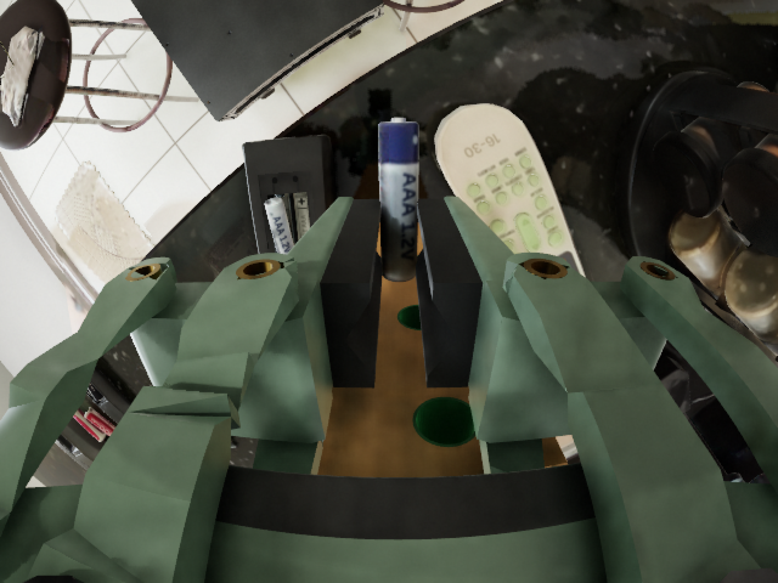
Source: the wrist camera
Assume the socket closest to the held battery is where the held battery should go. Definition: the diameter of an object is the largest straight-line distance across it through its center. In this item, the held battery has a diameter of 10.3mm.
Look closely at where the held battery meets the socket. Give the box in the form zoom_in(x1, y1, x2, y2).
zoom_in(230, 120, 490, 380)
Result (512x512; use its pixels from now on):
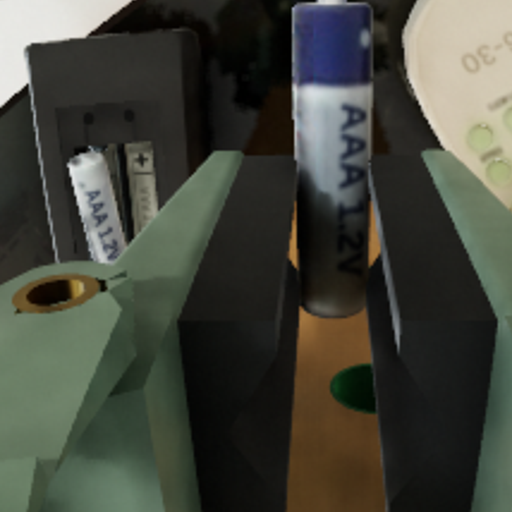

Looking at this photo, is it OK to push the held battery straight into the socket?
Not yet. Shift the held battery 6.9 mm right and 2.1 mm closer to the camera. Then slide it straight in.

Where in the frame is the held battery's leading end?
(333, 306)

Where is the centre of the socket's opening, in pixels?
(377, 387)

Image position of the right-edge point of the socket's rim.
(419, 388)

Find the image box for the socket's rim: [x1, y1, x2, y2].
[334, 365, 419, 411]

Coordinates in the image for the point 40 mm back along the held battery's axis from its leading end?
(332, 29)

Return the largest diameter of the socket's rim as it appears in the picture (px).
85 px

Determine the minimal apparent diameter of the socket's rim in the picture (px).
46 px

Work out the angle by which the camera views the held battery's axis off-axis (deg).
63.4 degrees

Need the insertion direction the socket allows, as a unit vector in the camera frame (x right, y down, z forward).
[0.01, 0.87, 0.48]

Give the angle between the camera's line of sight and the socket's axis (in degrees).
57.2 degrees

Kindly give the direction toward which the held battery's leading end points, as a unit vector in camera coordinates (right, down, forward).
[0.01, 0.87, 0.49]

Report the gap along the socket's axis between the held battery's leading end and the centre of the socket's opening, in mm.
12.6 mm

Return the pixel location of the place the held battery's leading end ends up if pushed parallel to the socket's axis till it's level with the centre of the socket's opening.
(332, 378)
